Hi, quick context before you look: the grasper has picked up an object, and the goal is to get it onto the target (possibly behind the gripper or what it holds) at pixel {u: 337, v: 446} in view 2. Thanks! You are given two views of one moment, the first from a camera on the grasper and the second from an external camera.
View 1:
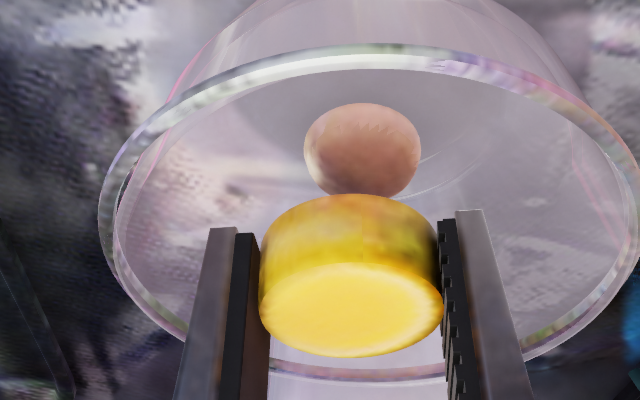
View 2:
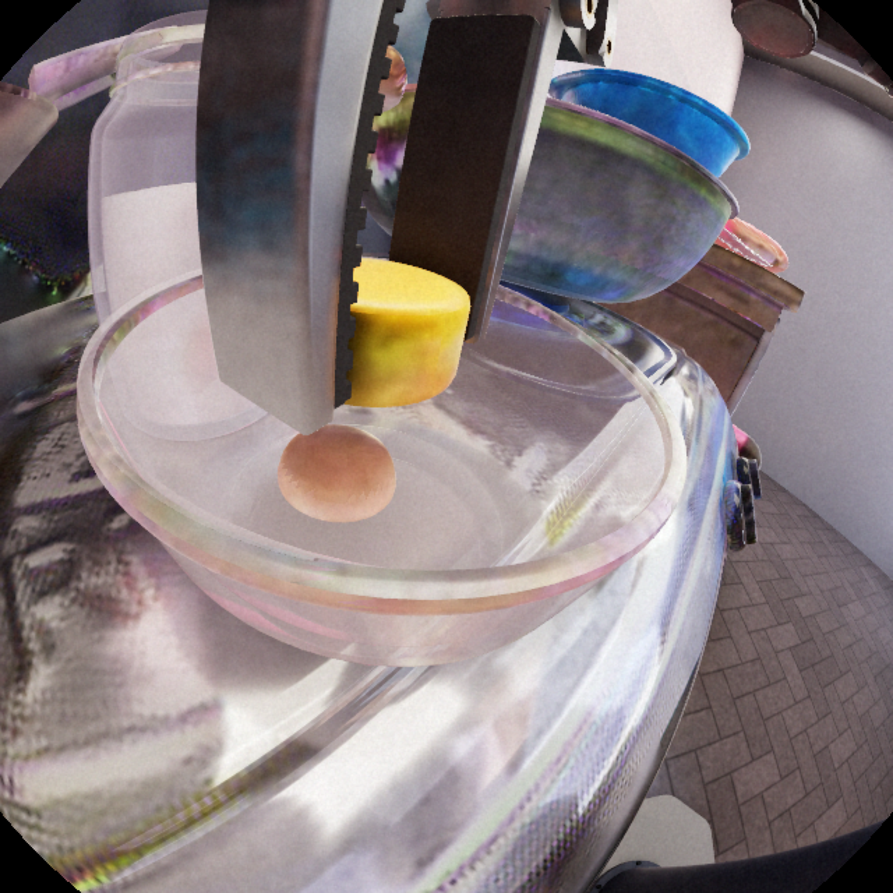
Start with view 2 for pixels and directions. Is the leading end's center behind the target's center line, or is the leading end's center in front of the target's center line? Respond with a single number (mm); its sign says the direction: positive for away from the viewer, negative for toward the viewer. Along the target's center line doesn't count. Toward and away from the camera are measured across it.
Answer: 0.5
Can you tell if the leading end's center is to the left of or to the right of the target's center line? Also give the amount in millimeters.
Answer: 3.6 mm right
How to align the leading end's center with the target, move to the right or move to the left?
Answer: left
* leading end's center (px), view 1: [349, 248]
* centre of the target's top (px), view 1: [363, 177]
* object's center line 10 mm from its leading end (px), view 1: [349, 294]
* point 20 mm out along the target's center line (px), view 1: [365, 258]
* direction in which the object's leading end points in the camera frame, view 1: [0.03, -0.76, 0.65]
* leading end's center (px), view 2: [364, 358]
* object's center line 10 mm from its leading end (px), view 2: [372, 303]
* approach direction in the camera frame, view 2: [-0.21, 0.78, 0.59]
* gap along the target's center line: 19.2 mm
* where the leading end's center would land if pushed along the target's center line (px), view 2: [355, 446]
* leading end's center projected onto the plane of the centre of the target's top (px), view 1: [349, 170]
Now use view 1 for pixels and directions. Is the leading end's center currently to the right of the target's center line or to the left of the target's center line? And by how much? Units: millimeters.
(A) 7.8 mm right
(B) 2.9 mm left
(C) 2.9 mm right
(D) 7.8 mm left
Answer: B
